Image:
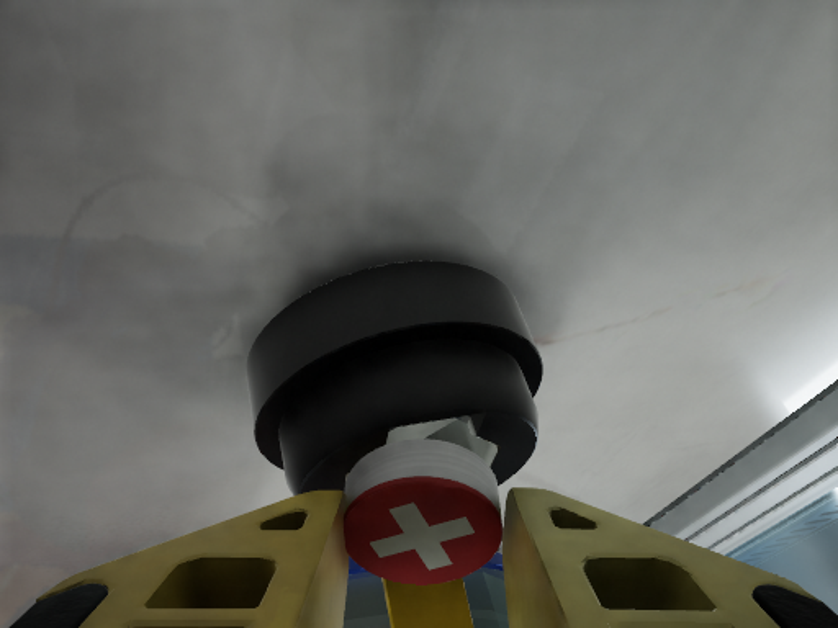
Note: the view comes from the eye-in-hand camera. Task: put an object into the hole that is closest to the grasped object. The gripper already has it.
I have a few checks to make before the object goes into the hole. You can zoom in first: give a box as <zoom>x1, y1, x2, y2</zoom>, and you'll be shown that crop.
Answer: <zoom>220, 220, 600, 600</zoom>
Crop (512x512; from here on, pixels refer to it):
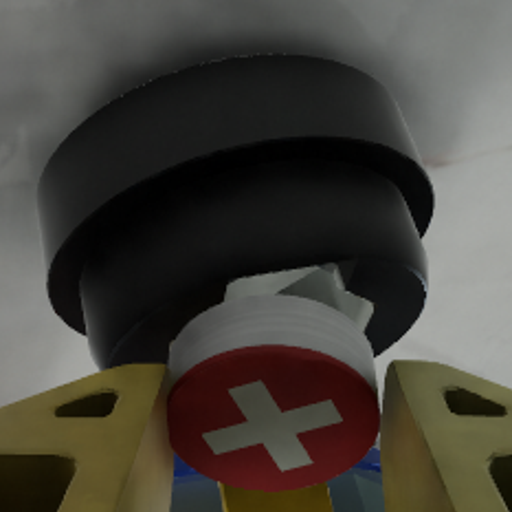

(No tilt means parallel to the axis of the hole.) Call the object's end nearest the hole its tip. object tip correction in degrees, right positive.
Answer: -11.6

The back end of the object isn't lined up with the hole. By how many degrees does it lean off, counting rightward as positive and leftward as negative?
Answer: -11.6°

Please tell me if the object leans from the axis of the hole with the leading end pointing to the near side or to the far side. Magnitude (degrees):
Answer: far side, 20.6°

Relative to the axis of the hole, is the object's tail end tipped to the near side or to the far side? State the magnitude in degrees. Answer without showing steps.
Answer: near side, 20.6°

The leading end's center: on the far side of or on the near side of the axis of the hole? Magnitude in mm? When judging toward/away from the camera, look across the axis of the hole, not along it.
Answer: near side, 12 mm

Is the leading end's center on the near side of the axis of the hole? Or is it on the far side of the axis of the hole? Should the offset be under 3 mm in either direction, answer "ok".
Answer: near side
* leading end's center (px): [271, 365]
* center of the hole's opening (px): [272, 336]
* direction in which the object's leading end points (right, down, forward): [0.00, -0.57, 0.82]
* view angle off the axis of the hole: 67.1°
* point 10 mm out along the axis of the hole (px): [294, 414]
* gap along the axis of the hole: 8 mm
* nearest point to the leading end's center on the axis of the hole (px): [290, 400]
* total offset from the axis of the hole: 12 mm
